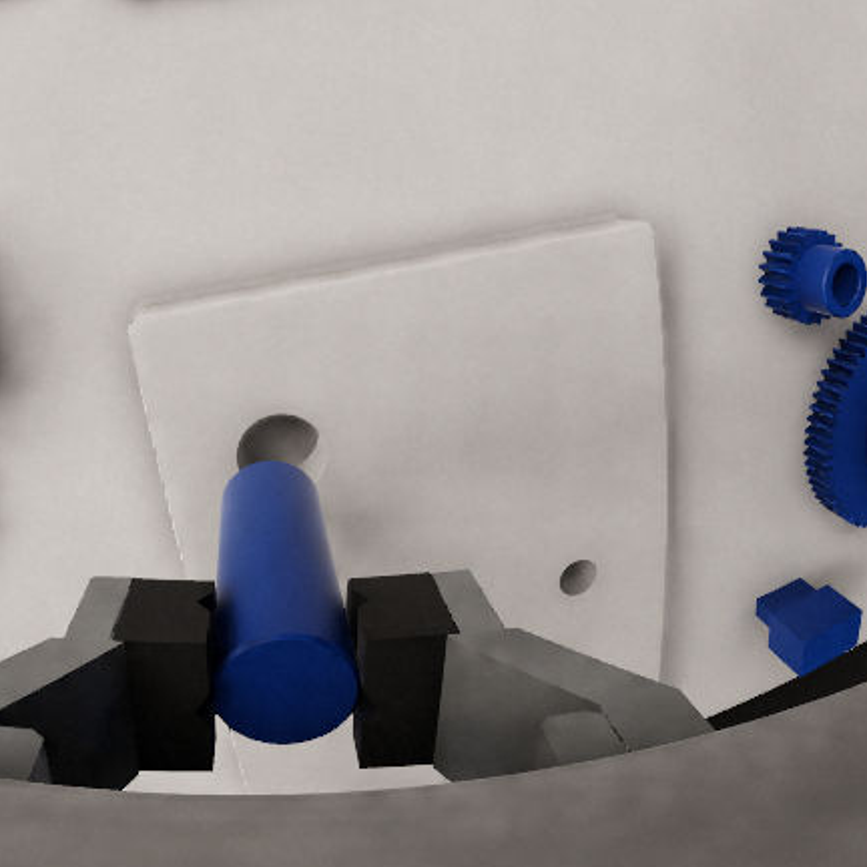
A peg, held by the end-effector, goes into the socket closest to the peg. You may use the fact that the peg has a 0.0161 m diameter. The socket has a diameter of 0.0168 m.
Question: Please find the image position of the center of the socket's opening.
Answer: (281, 456)
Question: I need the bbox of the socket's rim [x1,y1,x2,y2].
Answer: [237, 414, 325, 496]
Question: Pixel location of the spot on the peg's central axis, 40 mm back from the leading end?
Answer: (282, 647)
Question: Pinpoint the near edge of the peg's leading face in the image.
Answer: (265, 459)
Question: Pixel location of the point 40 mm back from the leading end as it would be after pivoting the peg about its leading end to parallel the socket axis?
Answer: (282, 644)
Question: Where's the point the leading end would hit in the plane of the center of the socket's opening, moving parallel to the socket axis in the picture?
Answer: (266, 458)
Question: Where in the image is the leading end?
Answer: (270, 504)
